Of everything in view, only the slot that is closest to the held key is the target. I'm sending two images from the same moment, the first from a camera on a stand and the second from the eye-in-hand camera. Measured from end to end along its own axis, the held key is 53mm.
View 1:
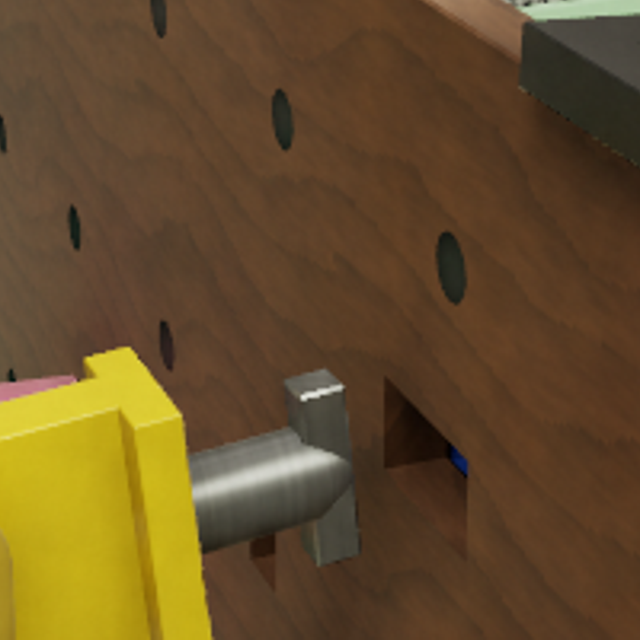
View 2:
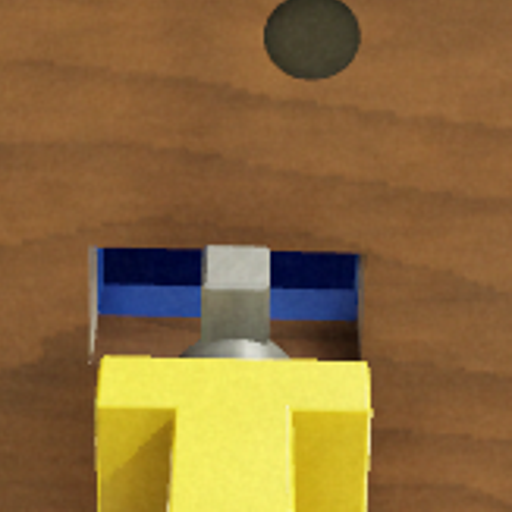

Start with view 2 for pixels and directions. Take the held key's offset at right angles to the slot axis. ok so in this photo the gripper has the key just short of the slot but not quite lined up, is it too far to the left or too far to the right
too far to the right

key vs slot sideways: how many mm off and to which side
0.6 mm, right

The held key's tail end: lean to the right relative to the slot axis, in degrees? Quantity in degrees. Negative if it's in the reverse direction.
0

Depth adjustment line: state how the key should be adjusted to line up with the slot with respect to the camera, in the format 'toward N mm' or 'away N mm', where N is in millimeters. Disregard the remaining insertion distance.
away 2.1 mm

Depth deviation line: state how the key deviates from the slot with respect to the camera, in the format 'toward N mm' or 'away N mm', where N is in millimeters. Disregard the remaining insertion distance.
toward 2.1 mm

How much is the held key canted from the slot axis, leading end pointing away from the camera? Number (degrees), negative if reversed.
-6

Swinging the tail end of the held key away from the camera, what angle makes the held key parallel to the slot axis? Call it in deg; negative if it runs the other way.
-6
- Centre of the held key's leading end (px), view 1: (345, 461)
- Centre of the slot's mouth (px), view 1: (424, 465)
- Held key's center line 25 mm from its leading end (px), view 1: (49, 547)
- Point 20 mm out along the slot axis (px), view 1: (196, 509)
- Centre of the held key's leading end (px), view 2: (235, 347)
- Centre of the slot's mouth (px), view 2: (226, 309)
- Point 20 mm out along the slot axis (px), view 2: (220, 508)
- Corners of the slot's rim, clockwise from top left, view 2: (90, 248), (365, 254), (359, 369), (91, 362)
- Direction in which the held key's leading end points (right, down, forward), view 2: [0.02, -0.48, 0.88]
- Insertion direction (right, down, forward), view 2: [0.03, -0.39, 0.92]
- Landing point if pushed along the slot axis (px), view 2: (236, 282)
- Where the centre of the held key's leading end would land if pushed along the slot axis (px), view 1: (428, 445)

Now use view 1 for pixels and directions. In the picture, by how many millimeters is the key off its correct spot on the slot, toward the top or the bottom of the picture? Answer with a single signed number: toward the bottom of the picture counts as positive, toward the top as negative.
-1.5 mm

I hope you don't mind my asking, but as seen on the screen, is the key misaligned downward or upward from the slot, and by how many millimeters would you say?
Upward, 1.5 mm
